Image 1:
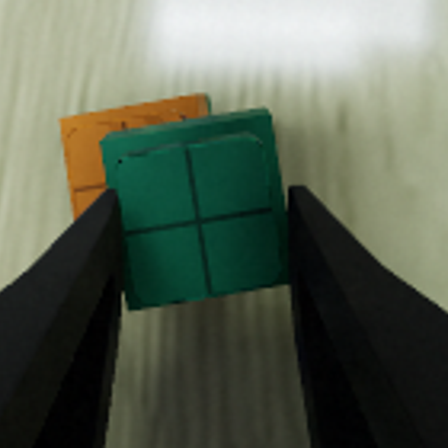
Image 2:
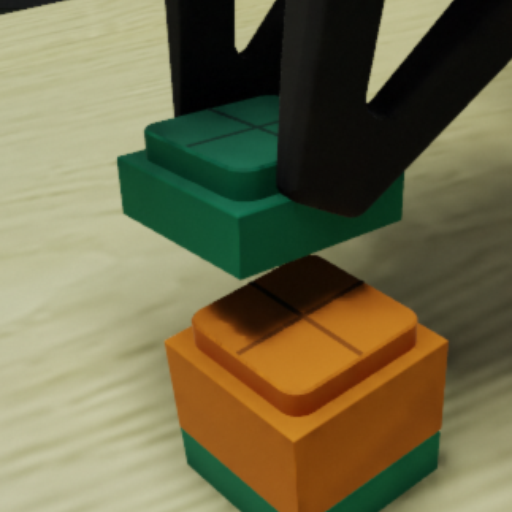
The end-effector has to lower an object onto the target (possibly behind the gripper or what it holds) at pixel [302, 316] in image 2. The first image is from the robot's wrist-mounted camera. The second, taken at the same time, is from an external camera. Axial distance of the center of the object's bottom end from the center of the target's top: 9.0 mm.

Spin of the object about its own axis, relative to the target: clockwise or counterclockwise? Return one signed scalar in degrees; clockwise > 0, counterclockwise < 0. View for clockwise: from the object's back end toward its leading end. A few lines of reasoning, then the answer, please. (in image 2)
Across its leading end, its midline runs from x=177, y=244 to x=334, y=192
Matched to the target, that would run from x=178, y=245 to x=333, y=191
So it's rolled about 1° clockwise
Answer: 1
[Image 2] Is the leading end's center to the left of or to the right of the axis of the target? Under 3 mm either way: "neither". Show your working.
Leading end at x=260, y=217, target at x=302, y=316
Gap along the axis ≈ 9.0 mm
Pushed straight on, it lands at x=264, y=264
Its miss has a component of 35.0 px left
Scale that way ≈ 6.28 px/mm
Offset = 35.0 / 6.28 = 5.6 mm
Answer: Left
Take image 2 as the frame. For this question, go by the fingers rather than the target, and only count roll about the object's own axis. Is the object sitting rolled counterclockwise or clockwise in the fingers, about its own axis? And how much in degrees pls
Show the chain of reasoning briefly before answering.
Across its leading end, its midline runs from x=177, y=244 to x=334, y=192
Square in the fingers, that would run from x=169, y=239 to x=343, y=196
So it's rolled about 8° counterclockwise
Answer: 8° counterclockwise
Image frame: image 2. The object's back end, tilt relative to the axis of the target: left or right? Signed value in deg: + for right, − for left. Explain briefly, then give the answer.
Leading end at x=260, y=217
10 mm back along its center line: x=258, y=155
If it were straight, that would be at x=255, y=159
The difference has a component of 3.0 px right
At about 6.58 px/mm, that's 3.0 / 6.58 = 0.5 mm
Its back end leans asin(0.5 / 10) = 3° that way, so its leading end points left
Answer: 3
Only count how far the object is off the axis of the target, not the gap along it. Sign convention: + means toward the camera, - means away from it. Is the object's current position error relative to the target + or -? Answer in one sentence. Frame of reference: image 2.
The error is -.
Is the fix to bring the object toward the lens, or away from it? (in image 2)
Toward the lens, 14.6 mm.
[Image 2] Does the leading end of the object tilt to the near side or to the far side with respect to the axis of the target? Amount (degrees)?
8° to the near side
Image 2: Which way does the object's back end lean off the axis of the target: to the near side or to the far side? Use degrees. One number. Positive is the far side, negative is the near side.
8
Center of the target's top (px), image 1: x=132, y=180
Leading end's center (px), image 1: x=199, y=198
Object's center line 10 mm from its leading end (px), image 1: x=199, y=213
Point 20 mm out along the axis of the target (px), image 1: x=107, y=196
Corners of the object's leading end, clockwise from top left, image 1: x=107, y=132, x=266, y=106, x=291, y=264, x=133, y=290
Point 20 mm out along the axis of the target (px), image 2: x=296, y=201
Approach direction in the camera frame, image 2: [0.06, 0.73, 0.68]
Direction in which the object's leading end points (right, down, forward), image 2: [0.02, 0.83, 0.56]
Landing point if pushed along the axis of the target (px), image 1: x=205, y=191
